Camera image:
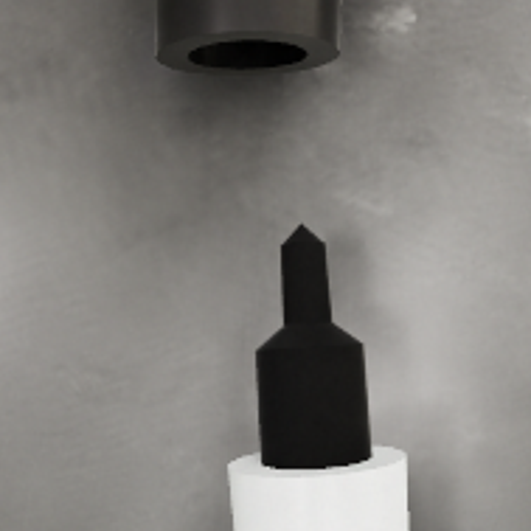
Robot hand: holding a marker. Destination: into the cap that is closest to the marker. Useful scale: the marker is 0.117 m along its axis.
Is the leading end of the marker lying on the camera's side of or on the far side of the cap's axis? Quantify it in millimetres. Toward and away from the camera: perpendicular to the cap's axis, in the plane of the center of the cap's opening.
0.4 mm to the far side
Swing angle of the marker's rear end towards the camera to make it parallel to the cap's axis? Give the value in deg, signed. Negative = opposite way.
-11
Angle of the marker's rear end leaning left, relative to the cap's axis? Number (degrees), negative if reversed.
-2
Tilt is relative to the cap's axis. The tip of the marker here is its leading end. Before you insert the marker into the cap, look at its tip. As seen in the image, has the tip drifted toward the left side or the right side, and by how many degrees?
The left side, 2 degrees
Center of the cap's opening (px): x=247, y=55
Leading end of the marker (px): x=301, y=222
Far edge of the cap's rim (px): x=249, y=69
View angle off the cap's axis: 76°
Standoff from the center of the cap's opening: 15.2 mm
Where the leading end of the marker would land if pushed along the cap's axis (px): x=299, y=56
